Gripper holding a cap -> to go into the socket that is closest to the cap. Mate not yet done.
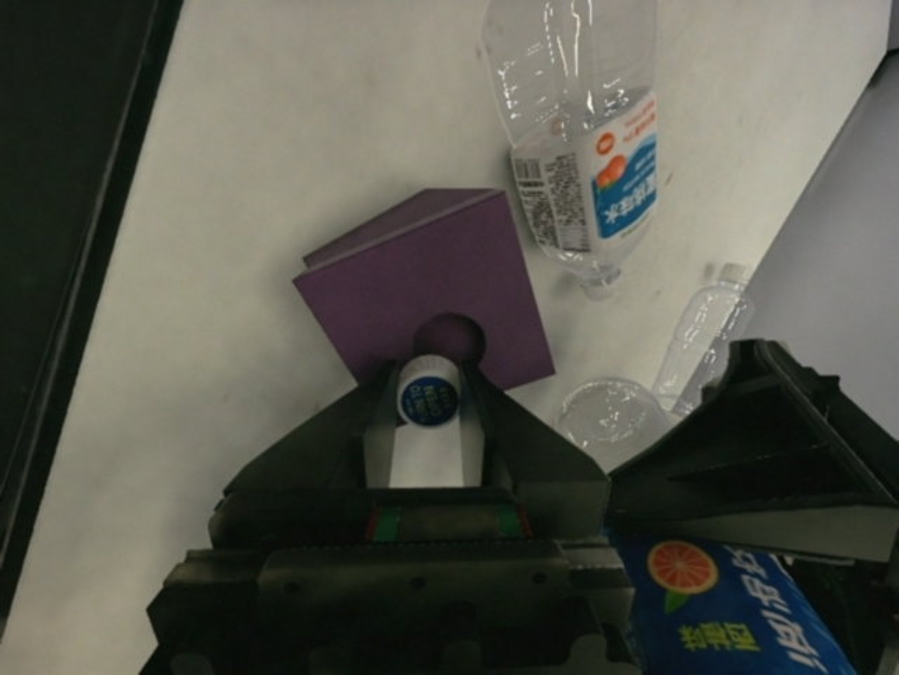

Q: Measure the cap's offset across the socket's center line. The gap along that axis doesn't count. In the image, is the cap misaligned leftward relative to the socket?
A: Yes

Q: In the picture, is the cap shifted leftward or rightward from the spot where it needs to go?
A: It's shifted leftward.

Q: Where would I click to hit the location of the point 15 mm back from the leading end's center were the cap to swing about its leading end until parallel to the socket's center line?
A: (430, 404)

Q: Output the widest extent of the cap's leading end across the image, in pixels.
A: 64 px

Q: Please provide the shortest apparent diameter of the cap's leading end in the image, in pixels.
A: 56 px

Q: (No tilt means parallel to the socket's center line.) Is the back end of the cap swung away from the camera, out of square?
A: No

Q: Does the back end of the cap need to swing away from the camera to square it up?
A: Yes

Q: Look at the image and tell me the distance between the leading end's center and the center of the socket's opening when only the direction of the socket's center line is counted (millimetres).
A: 4.1 mm

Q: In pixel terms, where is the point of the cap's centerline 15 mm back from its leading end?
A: (430, 400)

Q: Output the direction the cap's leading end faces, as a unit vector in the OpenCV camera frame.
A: [-0.05, -0.35, 0.93]

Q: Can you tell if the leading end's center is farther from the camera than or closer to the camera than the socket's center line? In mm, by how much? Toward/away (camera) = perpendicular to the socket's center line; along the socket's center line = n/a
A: farther, 17.2 mm

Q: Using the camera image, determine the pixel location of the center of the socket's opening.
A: (449, 347)

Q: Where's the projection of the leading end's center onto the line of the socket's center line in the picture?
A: (449, 351)

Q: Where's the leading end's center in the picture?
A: (430, 383)

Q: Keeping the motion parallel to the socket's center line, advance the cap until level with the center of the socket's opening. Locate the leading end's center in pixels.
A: (430, 379)

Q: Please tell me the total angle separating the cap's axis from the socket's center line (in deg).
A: 6 degrees
